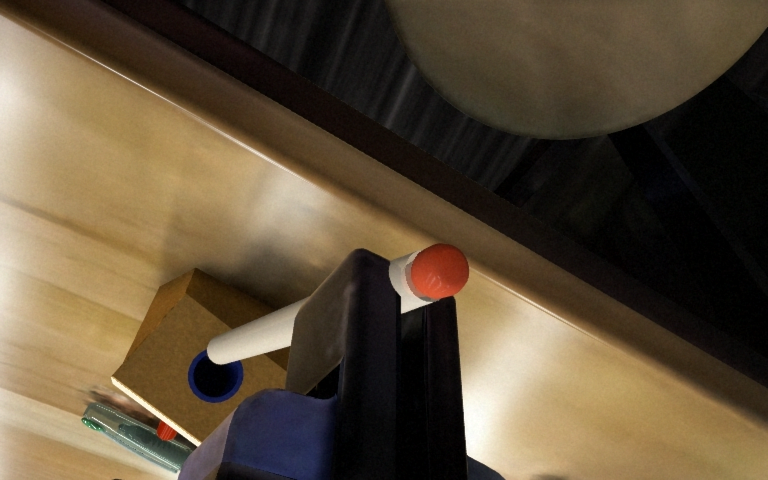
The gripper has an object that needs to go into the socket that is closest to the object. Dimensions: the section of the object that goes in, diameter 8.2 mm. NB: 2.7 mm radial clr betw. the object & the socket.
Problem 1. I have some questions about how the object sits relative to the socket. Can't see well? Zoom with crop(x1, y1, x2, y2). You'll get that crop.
crop(160, 280, 320, 440)
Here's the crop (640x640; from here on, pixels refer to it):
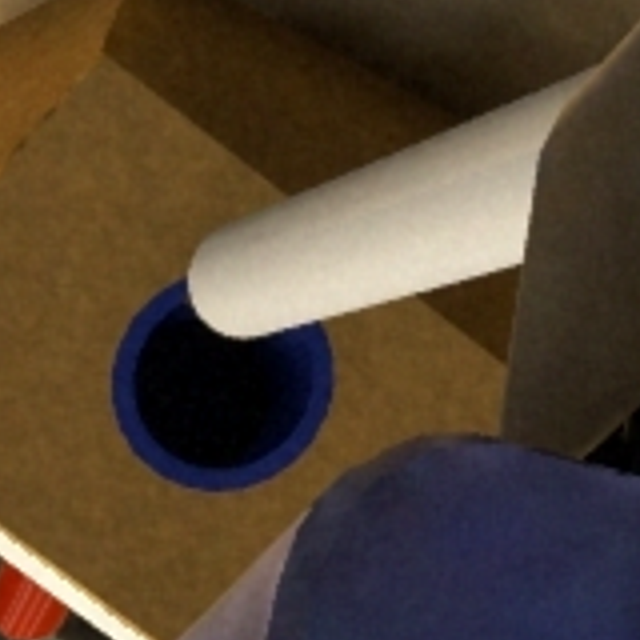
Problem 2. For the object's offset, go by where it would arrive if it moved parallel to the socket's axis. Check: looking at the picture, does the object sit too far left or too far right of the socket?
Too far left
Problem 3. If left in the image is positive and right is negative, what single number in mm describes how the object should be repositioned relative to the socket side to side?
-3.6 mm
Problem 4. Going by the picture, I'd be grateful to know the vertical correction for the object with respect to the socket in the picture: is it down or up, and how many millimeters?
Down, 5.6 mm
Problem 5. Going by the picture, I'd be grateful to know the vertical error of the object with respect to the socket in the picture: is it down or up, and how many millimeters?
Up, 5.6 mm
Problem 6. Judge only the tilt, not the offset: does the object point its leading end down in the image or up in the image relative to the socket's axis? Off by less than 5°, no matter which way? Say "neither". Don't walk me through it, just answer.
neither
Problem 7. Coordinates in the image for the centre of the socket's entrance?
(224, 379)
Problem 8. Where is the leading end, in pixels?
(188, 299)
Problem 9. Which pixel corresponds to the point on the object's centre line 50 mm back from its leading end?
(407, 220)
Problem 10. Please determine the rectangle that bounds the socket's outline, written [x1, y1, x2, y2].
[133, 290, 313, 469]
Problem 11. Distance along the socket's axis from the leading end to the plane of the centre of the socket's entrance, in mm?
Unclear when looking along the axis: roughly 0 to 15 mm. A look from the side would settle it.
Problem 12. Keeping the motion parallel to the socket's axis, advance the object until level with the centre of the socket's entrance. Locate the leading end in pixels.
(183, 304)
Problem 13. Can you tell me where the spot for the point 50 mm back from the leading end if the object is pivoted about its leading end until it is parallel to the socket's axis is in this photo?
(289, 207)
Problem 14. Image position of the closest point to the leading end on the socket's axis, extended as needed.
(230, 375)
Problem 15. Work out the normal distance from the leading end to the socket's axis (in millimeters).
6.6 mm
